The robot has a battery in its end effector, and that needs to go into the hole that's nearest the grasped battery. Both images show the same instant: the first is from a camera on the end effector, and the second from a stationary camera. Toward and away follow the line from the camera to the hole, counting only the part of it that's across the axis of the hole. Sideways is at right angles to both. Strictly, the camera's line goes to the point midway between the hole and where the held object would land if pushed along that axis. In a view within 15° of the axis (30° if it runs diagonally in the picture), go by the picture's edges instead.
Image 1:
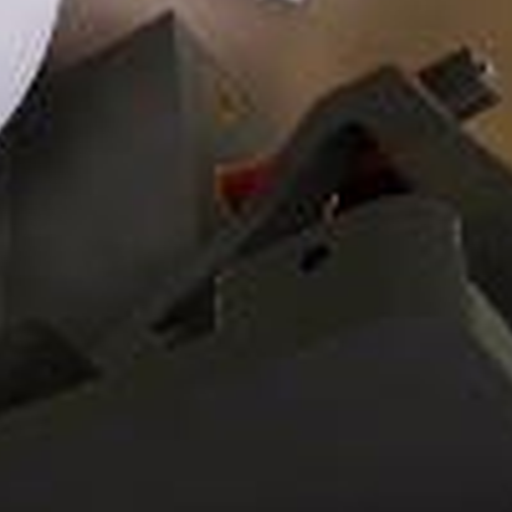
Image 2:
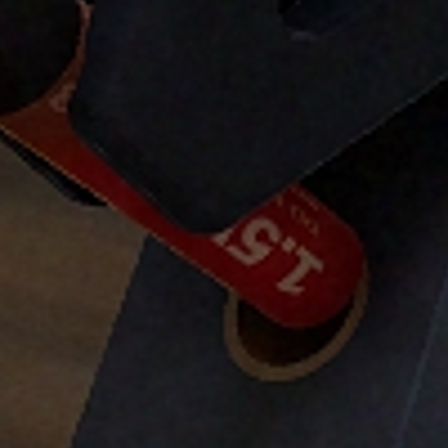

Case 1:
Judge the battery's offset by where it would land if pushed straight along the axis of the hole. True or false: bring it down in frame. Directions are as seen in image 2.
True
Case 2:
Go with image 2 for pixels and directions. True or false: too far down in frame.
False
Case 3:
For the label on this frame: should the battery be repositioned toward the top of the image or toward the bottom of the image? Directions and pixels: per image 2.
Bottom
